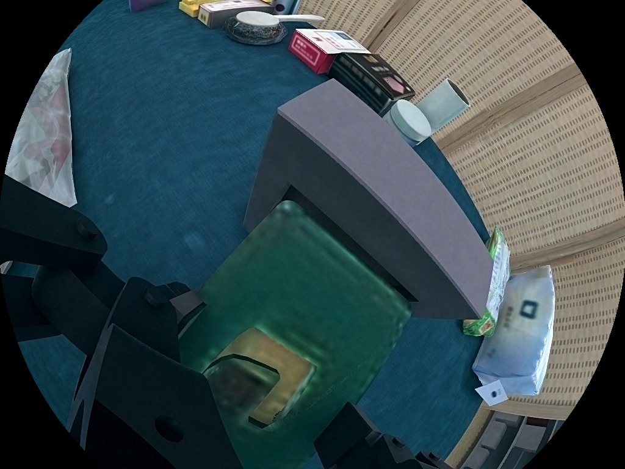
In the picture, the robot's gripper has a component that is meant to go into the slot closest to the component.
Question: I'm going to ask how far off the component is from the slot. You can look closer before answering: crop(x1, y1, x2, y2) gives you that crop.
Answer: crop(150, 79, 540, 469)
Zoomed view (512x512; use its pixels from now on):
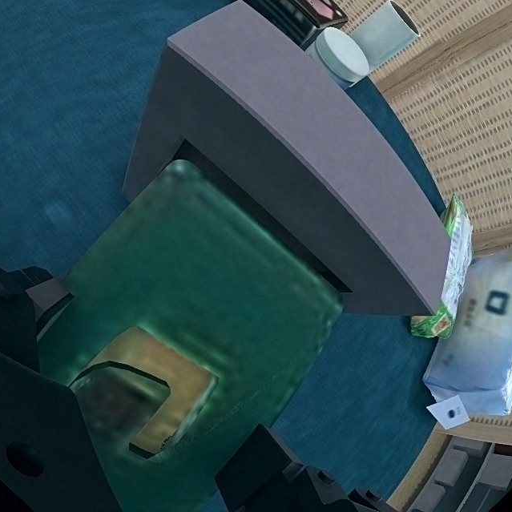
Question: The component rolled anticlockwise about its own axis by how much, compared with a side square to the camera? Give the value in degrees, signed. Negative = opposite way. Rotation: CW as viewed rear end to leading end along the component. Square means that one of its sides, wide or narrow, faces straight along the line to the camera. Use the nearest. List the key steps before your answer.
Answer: Across its leading end, its midline runs from x=170, y=176 to x=313, y=296
Square to the camera, that would run from x=167, y=190 to x=330, y=294
So it's rolled about 19° clockwise
Answer: -19
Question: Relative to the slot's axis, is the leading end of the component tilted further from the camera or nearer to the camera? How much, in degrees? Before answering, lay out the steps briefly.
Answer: Leading end at x=249, y=242
50 mm back along its center line: x=162, y=368
If it were straight, that would be at x=162, y=368
The difference has a component of 0.1 px further from the camera
At about 0.46 px/mm, that's 0.1 / 0.46 = 0.2 mm
Its rear end leans asin(0.2 / 50) = 0° that way
Answer: 0 degrees
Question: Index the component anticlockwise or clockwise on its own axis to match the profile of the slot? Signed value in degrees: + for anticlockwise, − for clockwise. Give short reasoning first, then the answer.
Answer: Across its leading end, its midline runs from x=170, y=176 to x=313, y=296
Matched to the slot, that would run from x=171, y=175 to x=312, y=296
So it's rolled about 1° anticlockwise
Answer: -1
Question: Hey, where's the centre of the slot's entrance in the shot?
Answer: x=250, y=232
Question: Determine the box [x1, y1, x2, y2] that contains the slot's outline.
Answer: [155, 134, 353, 292]
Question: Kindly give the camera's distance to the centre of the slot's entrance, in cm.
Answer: 9.7 cm
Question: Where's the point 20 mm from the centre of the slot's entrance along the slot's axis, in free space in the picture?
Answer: x=217, y=281
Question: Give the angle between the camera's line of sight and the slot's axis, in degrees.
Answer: 66 degrees
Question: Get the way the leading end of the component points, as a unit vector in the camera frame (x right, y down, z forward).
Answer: [0.55, -0.73, 0.41]
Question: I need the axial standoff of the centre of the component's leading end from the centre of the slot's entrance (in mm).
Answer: 2.5 mm
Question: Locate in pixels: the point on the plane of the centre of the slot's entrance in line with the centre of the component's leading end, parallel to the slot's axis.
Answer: x=252, y=236
